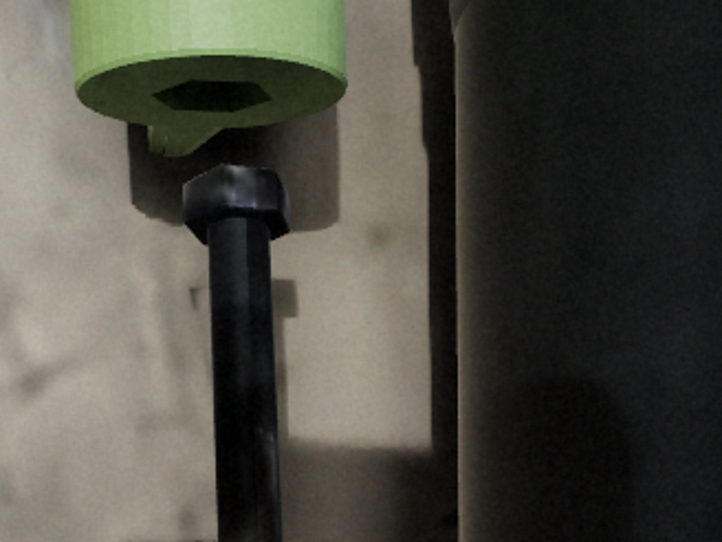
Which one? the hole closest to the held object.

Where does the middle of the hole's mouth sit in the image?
(213, 97)
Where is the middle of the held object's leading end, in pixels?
(236, 187)
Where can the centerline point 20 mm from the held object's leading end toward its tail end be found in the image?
(242, 347)
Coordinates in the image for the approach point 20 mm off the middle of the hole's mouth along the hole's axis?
(221, 268)
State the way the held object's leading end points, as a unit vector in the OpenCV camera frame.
[-0.05, -0.99, 0.16]
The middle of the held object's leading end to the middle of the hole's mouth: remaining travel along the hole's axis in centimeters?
1.05 cm
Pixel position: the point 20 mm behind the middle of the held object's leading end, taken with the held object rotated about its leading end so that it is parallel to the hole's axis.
(244, 354)
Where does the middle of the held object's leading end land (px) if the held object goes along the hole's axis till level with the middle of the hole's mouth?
(232, 96)
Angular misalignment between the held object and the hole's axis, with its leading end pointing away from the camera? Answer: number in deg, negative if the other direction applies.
16
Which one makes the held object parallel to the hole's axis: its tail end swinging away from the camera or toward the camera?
Away
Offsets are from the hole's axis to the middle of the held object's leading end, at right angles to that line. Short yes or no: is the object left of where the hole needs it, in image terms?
No
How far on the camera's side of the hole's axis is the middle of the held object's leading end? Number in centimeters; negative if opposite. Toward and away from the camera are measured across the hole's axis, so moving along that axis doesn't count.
0.00
